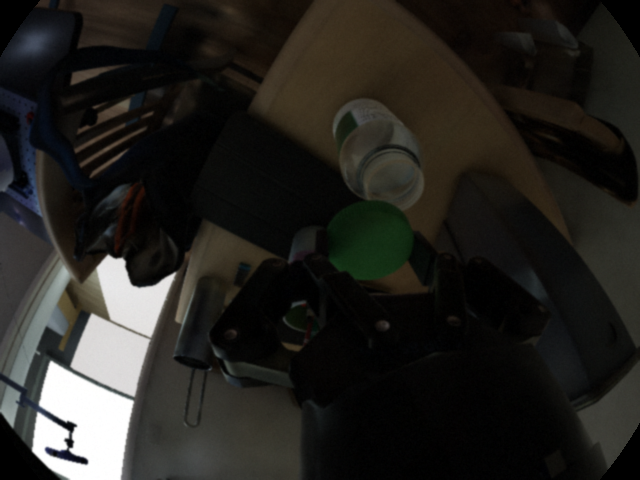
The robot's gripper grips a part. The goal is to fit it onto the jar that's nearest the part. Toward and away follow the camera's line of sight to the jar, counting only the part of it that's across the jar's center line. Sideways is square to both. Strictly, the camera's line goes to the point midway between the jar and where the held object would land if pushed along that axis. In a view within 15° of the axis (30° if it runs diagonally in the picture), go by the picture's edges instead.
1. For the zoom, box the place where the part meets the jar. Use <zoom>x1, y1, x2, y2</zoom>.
<zoom>250, 120, 450, 320</zoom>
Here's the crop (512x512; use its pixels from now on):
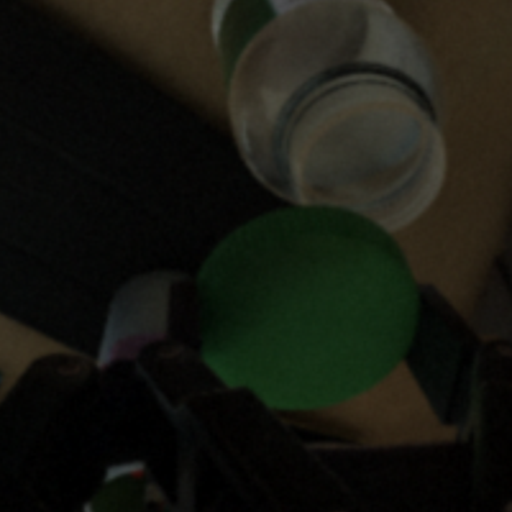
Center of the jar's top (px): (374, 176)
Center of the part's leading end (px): (304, 303)
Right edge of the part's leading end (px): (409, 266)
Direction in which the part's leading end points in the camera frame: [0.01, -0.61, 0.79]
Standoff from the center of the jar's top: 38.6 mm
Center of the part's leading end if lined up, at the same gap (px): (411, 255)
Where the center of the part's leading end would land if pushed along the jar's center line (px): (283, 219)
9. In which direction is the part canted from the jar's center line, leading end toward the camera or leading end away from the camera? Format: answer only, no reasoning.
Away
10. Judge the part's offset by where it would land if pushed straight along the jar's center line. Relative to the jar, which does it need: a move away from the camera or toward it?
toward
